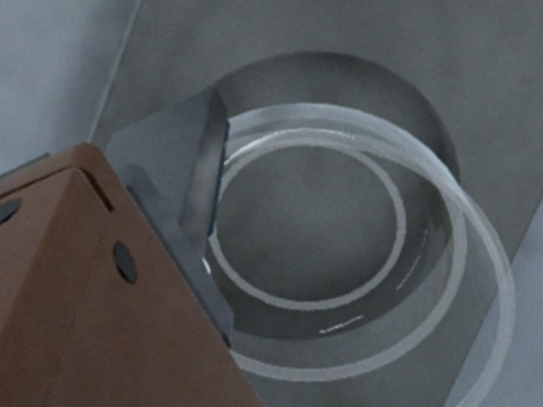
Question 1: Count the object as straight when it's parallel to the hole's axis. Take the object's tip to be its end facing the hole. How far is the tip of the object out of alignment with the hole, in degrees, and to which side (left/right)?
9 degrees, right
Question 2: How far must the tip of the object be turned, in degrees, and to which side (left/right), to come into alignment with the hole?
9 degrees, left
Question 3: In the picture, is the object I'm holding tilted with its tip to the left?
No
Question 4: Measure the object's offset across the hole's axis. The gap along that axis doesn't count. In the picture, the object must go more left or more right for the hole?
More right
